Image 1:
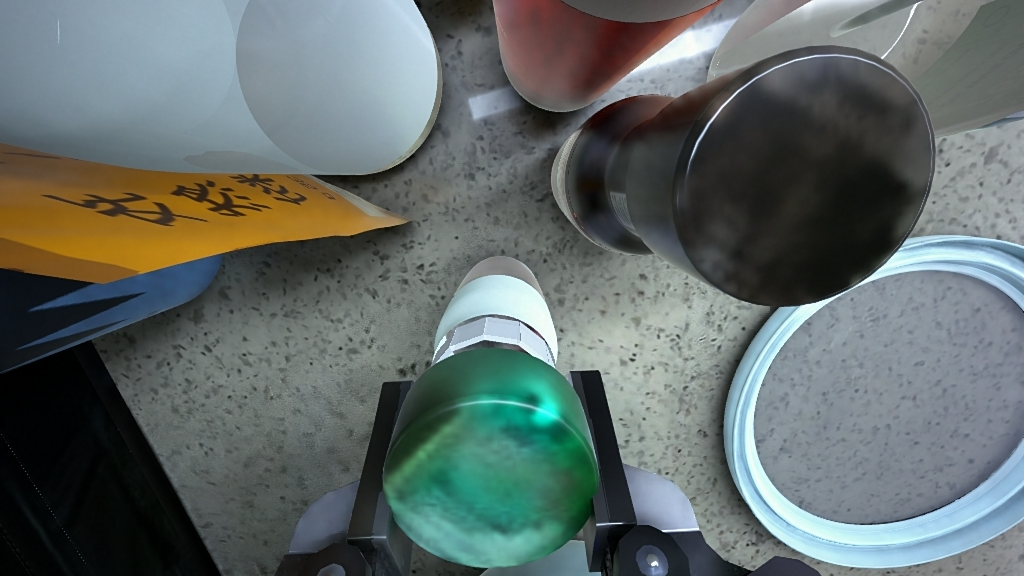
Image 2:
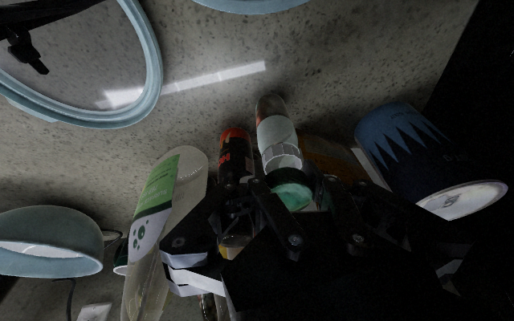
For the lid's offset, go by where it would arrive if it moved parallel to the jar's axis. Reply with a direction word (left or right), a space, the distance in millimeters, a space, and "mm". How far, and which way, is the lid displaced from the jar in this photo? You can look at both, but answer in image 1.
right 1.0 mm

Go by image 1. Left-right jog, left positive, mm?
1.0 mm

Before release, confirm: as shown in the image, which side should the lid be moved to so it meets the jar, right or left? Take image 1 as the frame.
Left

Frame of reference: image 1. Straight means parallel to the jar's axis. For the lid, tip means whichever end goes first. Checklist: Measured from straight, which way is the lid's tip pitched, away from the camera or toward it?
The tip is pitched 6° toward the camera.

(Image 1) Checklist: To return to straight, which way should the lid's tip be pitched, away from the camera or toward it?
The tip should be pitched 6° away from the camera.

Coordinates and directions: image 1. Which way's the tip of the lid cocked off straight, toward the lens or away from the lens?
Toward

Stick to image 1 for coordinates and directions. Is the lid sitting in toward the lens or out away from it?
in

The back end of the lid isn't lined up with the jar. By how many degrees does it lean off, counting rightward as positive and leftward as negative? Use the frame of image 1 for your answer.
+2°

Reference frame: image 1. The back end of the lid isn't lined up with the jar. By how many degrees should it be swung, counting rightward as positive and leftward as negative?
-2°

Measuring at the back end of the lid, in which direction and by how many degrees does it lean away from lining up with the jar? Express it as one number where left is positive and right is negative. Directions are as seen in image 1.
-2°
